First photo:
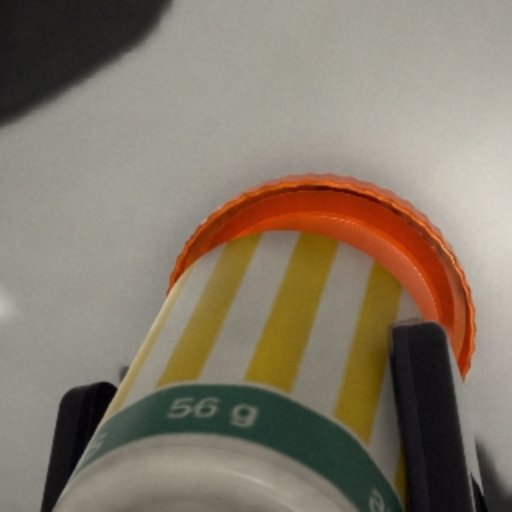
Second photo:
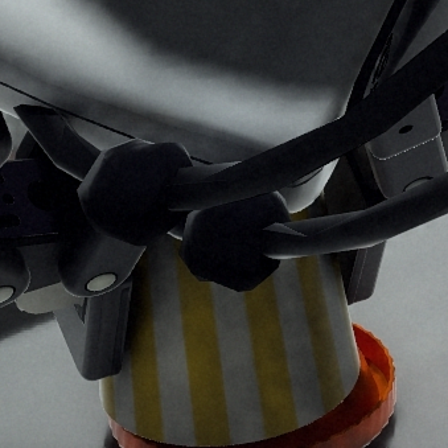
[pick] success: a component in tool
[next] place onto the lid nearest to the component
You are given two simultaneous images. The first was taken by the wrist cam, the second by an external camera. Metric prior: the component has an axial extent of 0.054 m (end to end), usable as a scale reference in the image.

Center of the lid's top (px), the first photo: (315, 333)
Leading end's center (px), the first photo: (291, 363)
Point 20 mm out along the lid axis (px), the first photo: (300, 398)
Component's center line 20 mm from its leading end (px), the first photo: (268, 431)
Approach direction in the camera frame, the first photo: [0.15, -0.32, 0.93]
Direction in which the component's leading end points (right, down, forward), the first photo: [0.18, -0.30, 0.94]
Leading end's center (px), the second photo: (229, 377)
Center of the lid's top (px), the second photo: (249, 373)
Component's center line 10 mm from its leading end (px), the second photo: (223, 328)
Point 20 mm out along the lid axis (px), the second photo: (239, 276)
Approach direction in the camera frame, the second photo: [0.09, 0.89, 0.45]
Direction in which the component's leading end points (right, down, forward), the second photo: [0.12, 0.89, 0.44]
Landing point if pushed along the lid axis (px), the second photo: (230, 389)
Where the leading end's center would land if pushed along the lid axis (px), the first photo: (293, 356)
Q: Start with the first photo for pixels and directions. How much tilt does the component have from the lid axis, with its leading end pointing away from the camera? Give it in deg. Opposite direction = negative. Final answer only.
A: 0.8
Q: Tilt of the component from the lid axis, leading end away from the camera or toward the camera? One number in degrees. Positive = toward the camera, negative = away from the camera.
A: -0.8
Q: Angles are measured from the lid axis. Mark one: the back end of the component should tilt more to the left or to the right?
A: right
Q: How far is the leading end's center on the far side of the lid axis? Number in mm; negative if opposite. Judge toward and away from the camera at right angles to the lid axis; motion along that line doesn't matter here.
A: 5.2
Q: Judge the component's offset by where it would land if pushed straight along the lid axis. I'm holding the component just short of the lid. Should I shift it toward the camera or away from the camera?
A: I should shift it toward the camera.
